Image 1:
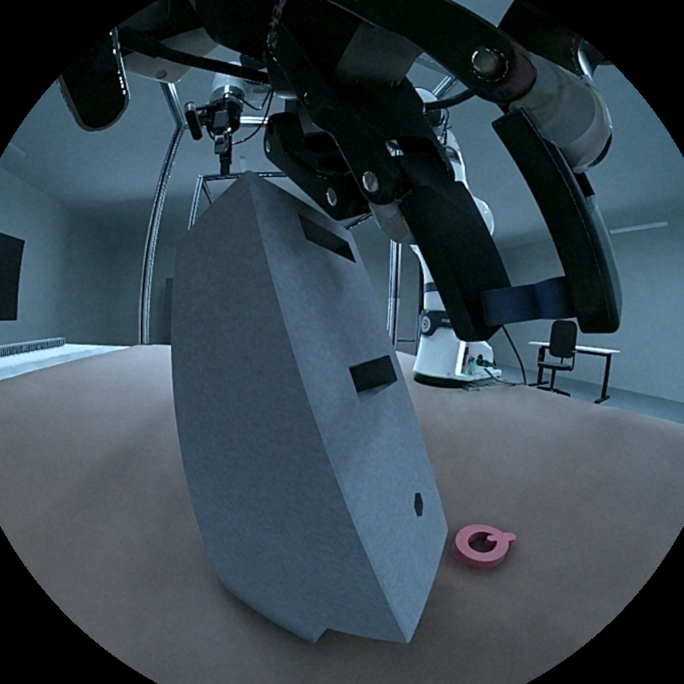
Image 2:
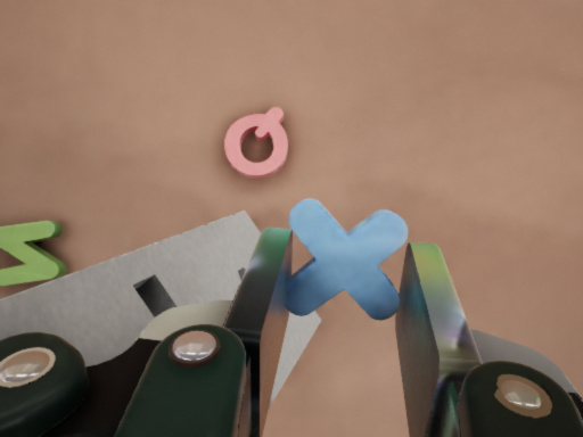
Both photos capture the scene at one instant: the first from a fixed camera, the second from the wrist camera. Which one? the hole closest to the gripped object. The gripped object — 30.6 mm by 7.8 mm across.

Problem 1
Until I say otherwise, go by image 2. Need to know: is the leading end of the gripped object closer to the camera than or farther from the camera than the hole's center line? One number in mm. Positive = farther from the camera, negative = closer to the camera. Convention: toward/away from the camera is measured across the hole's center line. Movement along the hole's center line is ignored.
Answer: -6.0

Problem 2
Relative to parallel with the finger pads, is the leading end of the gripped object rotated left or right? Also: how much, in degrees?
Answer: left, 43.6 degrees

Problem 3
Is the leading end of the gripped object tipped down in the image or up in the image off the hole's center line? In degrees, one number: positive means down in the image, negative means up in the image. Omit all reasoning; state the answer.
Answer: 7.0

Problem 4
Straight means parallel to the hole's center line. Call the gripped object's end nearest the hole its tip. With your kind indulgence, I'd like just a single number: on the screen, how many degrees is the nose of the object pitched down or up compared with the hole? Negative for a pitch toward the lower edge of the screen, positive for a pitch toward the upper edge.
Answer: -7.0°

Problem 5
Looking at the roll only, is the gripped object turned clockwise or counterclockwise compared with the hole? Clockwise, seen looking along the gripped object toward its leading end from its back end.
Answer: counterclockwise

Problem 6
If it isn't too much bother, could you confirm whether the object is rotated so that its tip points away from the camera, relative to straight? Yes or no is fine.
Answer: No

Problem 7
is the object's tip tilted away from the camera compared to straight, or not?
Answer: no

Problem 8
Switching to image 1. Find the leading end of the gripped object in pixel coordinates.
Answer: (483, 309)

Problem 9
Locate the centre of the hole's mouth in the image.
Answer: (377, 374)

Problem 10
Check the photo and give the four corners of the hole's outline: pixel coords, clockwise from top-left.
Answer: (348, 366), (389, 354), (397, 380), (360, 403)

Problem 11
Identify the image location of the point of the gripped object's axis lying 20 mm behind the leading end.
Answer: (558, 298)

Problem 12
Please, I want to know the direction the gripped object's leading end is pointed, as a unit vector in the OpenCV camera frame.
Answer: [-0.92, 0.13, 0.37]

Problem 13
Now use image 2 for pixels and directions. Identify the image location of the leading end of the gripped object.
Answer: (288, 304)

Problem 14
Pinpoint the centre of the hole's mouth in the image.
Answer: (178, 329)

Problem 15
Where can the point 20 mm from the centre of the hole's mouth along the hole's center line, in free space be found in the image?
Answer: (232, 292)

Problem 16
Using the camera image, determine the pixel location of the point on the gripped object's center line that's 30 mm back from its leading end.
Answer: (393, 214)

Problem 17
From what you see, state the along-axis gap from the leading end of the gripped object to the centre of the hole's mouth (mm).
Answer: 34.2 mm

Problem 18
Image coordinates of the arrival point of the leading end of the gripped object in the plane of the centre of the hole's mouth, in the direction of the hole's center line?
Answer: (183, 370)

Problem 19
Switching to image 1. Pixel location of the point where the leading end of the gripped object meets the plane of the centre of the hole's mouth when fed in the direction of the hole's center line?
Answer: (358, 356)
